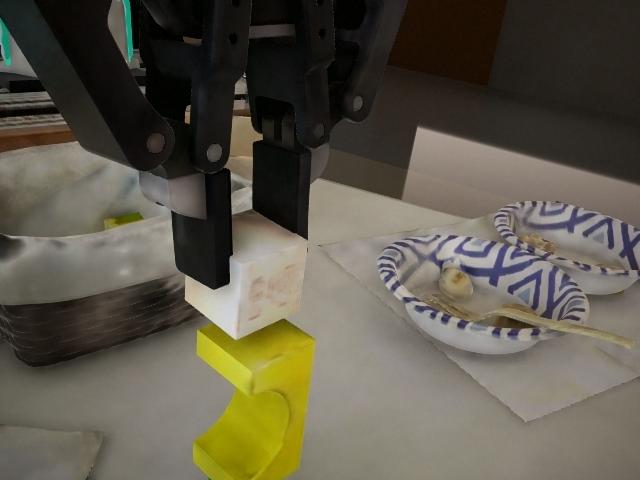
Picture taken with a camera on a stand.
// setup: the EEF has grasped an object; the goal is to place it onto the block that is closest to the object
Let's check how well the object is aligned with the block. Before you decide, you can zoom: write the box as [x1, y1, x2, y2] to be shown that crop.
[100, 170, 360, 430]
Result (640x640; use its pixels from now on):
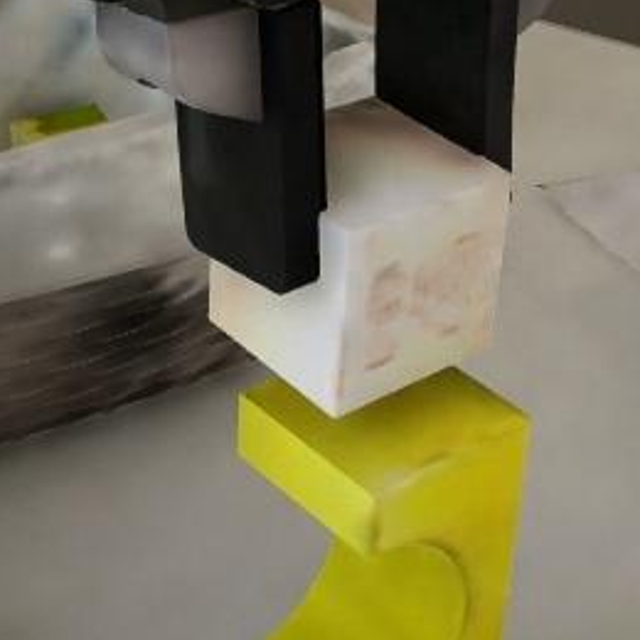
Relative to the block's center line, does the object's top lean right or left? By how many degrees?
Right, 1°
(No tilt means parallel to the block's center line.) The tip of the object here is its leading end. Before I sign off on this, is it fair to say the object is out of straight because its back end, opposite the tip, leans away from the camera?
No
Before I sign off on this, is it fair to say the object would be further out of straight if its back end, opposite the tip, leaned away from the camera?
No
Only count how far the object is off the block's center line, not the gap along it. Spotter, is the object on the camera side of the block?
No
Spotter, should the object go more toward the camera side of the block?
Yes
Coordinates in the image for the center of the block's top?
[386, 404]
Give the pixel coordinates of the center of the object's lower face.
[349, 334]
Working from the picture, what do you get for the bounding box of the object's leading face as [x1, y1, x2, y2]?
[206, 260, 491, 422]
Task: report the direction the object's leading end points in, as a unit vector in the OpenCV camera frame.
[-0.13, 0.88, 0.47]
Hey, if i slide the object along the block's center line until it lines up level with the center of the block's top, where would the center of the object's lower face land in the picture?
[346, 380]
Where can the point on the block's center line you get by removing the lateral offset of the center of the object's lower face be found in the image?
[390, 358]
